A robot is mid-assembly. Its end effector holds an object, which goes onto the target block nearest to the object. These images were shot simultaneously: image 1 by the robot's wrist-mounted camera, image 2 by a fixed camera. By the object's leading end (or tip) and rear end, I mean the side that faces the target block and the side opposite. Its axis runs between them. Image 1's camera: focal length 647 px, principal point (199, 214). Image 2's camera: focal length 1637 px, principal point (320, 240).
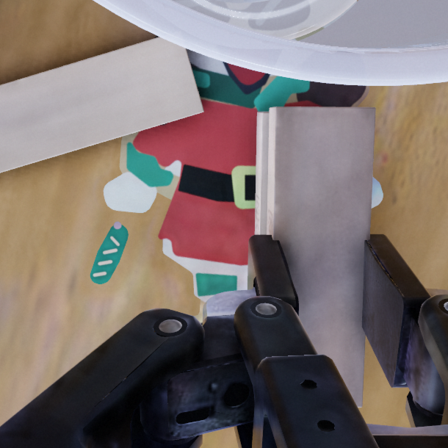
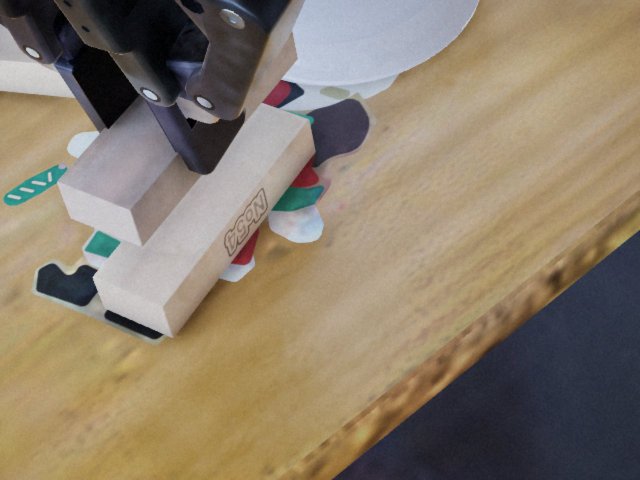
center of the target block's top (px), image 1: (299, 237)
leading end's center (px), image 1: (310, 250)
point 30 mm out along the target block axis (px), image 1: (319, 262)
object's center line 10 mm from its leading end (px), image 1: (317, 259)
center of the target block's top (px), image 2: (203, 195)
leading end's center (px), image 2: (187, 136)
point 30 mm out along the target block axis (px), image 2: (182, 122)
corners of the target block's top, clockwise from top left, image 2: (240, 93), (311, 118), (162, 308), (89, 277)
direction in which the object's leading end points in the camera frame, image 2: [0.14, 0.65, 0.75]
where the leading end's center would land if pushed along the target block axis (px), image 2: (203, 191)
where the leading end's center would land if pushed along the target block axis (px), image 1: (296, 233)
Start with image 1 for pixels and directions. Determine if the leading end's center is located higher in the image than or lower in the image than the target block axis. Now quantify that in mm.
higher, 1 mm
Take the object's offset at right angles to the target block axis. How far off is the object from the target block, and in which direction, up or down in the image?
1 mm up
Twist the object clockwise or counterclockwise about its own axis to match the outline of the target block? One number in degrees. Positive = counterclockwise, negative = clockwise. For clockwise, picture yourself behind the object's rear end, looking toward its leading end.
-0.1
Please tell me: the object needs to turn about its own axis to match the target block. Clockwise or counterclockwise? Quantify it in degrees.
clockwise, 0.1°
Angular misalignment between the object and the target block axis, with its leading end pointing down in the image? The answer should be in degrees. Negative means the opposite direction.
1.1
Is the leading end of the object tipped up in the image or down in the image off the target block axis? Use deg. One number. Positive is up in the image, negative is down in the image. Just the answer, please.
-1.1
